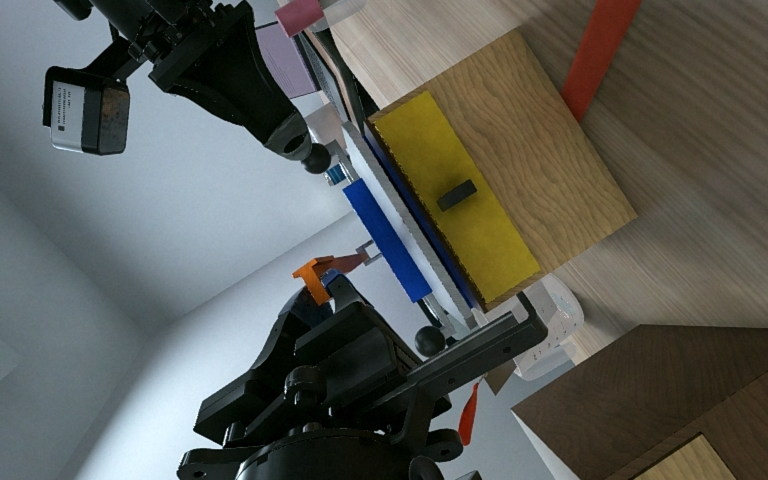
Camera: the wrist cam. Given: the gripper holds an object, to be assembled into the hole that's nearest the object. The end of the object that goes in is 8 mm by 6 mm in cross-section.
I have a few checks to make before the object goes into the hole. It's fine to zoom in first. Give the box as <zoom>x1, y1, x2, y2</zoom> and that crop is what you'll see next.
<zoom>300, 210, 400, 310</zoom>
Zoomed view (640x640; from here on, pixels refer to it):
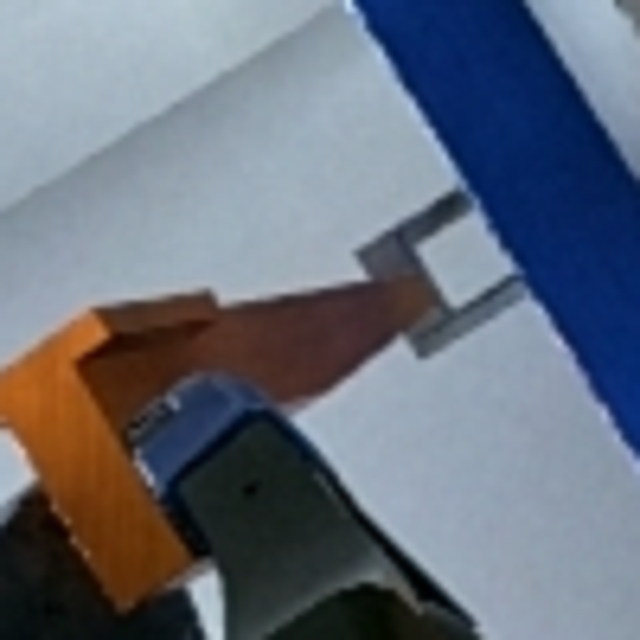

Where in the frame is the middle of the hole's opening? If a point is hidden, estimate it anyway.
[469, 255]

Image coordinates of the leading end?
[405, 305]

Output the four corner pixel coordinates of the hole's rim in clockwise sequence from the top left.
[408, 246], [487, 197], [529, 265], [451, 314]

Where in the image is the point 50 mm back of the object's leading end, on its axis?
[264, 336]

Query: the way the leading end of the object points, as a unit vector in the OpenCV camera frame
[0.24, -0.02, 0.97]

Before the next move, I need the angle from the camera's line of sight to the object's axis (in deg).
17 degrees

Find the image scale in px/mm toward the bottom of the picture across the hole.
8.1

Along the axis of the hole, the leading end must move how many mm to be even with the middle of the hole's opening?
Unclear when looking along the axis: about 0 to 16 mm. A look from the side would help.

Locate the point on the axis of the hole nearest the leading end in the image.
[469, 255]

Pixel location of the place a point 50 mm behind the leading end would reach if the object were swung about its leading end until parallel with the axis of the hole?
[387, 314]

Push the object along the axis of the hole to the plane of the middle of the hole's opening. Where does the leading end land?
[405, 305]

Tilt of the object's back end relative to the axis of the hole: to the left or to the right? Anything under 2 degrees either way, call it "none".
Left

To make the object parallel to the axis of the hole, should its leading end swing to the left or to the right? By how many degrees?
Left, 15 degrees

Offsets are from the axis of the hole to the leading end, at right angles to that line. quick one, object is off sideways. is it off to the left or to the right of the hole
to the left

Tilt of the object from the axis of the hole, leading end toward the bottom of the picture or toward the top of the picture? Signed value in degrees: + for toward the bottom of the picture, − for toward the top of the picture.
-3

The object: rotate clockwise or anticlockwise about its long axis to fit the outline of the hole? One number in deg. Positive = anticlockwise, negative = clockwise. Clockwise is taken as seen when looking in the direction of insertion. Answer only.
-1

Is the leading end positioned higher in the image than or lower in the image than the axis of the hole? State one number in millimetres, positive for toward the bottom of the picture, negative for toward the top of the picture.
6

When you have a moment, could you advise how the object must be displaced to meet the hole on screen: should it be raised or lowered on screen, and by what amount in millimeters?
Raised, 6 mm

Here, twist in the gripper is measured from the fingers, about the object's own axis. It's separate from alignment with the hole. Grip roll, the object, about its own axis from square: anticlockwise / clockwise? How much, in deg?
Clockwise, 1 degree

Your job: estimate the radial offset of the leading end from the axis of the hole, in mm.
10 mm
